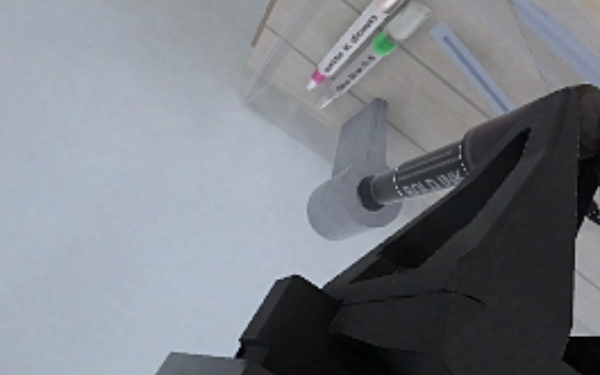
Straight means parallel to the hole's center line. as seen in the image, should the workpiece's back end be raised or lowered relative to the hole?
it should be raised.
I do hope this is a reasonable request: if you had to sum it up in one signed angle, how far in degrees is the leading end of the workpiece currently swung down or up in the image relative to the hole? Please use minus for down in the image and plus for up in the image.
+2.4°
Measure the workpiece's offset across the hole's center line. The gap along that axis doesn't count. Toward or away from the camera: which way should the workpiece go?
Away from the camera
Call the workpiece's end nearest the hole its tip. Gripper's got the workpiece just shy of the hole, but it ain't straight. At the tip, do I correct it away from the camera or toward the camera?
Toward
